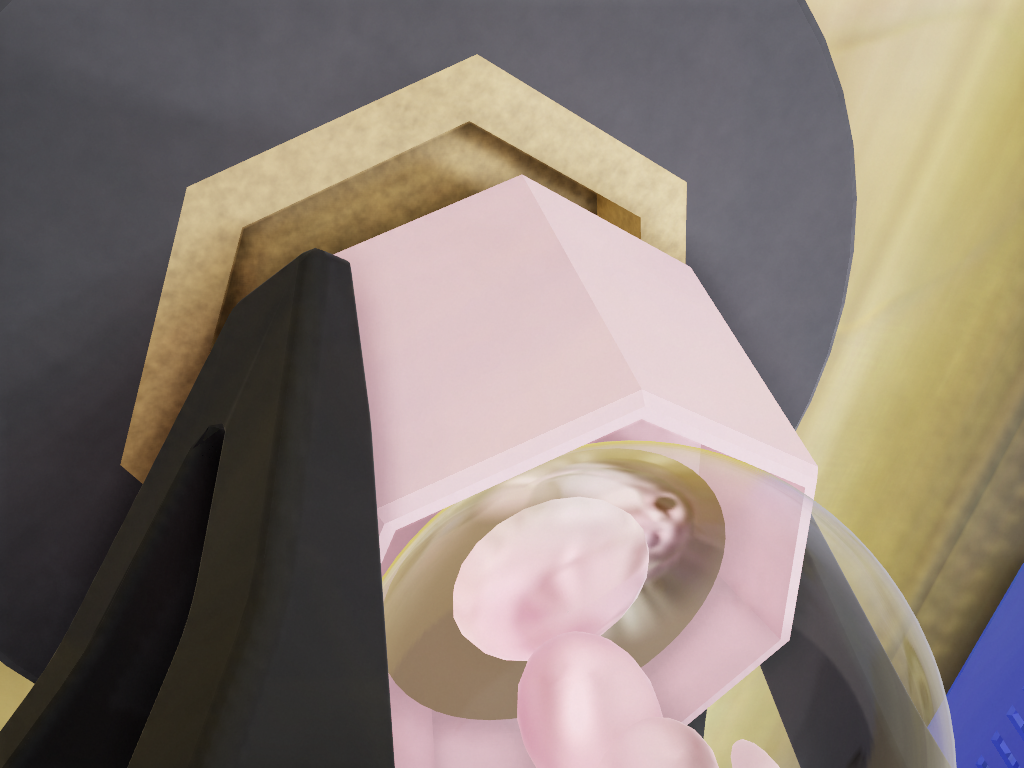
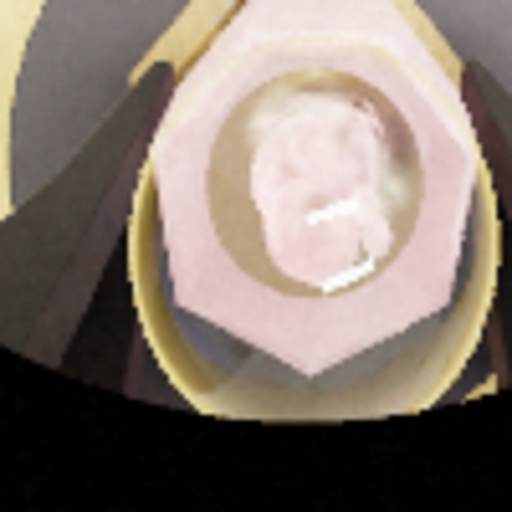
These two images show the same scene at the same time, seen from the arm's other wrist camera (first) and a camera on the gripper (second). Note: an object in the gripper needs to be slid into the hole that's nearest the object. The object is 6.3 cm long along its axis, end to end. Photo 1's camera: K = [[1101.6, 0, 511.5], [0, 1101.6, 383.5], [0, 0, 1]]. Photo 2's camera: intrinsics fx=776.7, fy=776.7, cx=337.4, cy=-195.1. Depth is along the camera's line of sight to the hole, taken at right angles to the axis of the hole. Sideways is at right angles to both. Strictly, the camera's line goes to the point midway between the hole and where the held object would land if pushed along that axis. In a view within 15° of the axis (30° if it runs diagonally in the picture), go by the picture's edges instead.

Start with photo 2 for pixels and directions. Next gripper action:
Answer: Swing the object's tail end 6.4 degrees up in the image, pivoting on its leading end. Move the object 2.7 mm left. Then slide it straight in.
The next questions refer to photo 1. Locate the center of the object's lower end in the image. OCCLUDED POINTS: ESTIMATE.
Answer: (475, 403)
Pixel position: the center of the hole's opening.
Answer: (439, 371)
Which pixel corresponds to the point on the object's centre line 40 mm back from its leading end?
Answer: (640, 716)
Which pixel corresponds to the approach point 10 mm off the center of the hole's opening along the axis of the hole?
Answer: (476, 420)
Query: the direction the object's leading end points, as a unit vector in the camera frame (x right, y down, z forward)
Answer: [-0.33, -0.57, 0.76]
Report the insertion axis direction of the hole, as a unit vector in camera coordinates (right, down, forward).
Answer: [-0.40, -0.48, 0.78]
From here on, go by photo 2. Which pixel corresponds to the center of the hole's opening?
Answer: (302, 119)
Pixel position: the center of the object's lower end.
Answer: (317, 124)
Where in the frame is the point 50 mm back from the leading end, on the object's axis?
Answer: (319, 239)
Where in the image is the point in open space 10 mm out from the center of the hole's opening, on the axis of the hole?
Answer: (302, 126)
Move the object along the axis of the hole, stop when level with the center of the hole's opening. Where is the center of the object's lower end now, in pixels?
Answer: (317, 120)
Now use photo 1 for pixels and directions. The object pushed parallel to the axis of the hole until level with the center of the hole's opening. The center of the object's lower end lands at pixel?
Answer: (459, 381)
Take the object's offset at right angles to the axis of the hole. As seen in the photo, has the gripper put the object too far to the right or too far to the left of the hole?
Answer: It has put it too far to the right.
